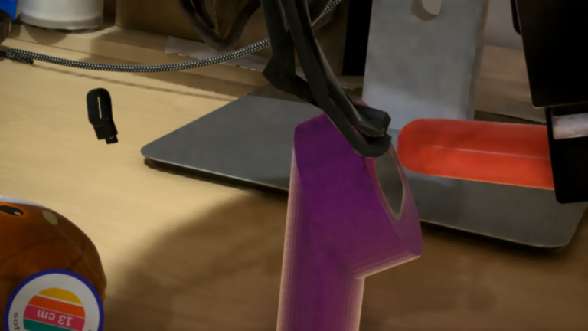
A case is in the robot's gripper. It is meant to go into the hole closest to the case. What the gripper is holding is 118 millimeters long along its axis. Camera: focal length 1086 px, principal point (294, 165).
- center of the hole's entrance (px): (389, 177)
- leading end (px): (397, 142)
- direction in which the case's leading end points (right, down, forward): [-0.97, -0.10, 0.21]
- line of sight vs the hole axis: 78°
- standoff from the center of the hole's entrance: 0.43 cm
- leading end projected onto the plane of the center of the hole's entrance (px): (388, 146)
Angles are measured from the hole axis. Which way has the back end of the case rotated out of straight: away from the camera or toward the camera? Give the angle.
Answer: Away from the camera, 3°
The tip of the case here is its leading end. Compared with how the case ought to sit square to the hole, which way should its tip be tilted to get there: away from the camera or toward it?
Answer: Away from the camera
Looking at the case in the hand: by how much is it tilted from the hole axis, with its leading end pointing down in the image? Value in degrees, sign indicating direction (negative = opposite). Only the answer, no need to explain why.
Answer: -27
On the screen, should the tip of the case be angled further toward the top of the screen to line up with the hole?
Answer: No
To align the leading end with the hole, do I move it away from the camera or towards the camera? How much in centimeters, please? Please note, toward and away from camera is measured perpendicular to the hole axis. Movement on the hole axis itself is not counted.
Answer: 1.97 cm towards
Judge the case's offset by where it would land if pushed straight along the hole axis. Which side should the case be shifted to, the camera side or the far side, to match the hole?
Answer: The camera side, 19.7 mm.
